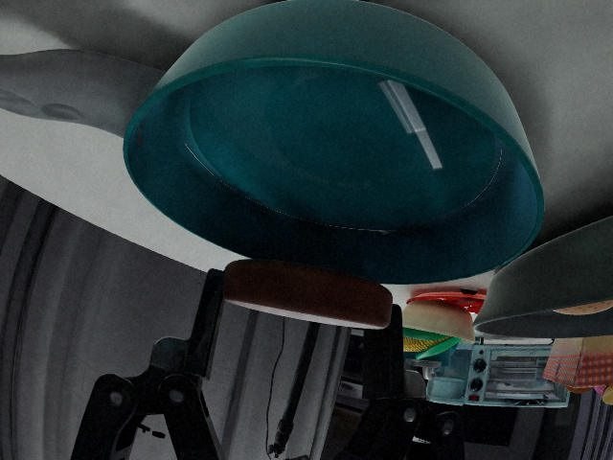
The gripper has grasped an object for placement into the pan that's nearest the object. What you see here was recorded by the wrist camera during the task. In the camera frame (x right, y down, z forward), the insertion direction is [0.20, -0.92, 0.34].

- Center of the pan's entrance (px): (322, 235)
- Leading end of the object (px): (310, 282)
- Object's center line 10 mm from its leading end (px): (305, 308)
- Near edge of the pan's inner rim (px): (354, 70)
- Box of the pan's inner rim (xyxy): [128, 65, 536, 283]
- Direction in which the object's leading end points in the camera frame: [0.18, -0.93, 0.34]
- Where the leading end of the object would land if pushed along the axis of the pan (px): (314, 262)
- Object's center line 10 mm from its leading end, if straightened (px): (305, 308)

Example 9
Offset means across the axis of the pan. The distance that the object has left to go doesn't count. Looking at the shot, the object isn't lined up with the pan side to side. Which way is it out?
Left

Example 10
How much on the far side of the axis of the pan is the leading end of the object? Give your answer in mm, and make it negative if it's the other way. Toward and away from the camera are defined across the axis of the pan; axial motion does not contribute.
+32.5

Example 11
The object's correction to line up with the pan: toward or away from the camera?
Toward

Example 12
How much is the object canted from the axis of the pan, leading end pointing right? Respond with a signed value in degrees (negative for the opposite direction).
-1
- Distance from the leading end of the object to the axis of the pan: 32.5 mm
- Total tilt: 1°
